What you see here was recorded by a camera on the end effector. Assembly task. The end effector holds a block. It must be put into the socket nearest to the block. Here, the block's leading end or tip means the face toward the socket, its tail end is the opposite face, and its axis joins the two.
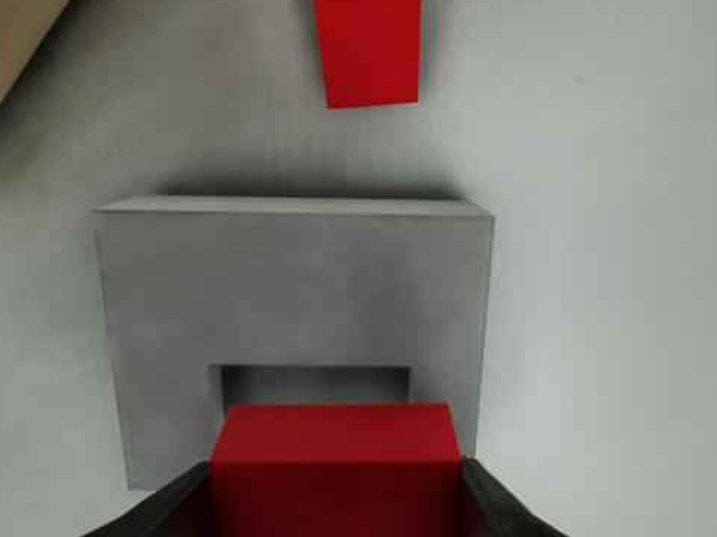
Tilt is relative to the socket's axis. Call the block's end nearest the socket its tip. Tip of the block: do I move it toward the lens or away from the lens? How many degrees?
Away from the lens, 5.0°
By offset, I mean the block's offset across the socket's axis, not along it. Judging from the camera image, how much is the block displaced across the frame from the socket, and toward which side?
8.3 mm toward the right
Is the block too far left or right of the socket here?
right
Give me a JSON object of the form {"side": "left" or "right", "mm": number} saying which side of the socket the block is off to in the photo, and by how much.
{"side": "right", "mm": 8.3}
